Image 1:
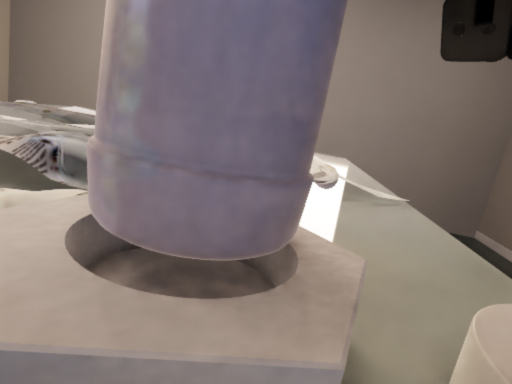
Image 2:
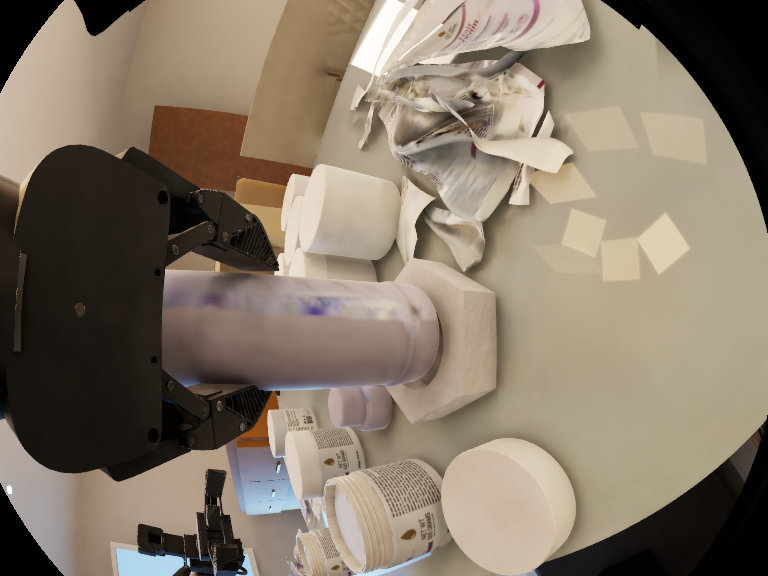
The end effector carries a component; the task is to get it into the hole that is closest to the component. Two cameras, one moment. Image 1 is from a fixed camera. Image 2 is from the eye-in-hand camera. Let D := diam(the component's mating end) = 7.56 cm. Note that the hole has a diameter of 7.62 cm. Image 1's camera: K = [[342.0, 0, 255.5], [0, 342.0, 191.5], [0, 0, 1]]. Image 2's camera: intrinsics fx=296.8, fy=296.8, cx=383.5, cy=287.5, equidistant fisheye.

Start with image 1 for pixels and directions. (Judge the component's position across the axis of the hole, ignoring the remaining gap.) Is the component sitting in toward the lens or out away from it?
out
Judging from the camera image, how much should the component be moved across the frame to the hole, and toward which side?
1 mm toward the left
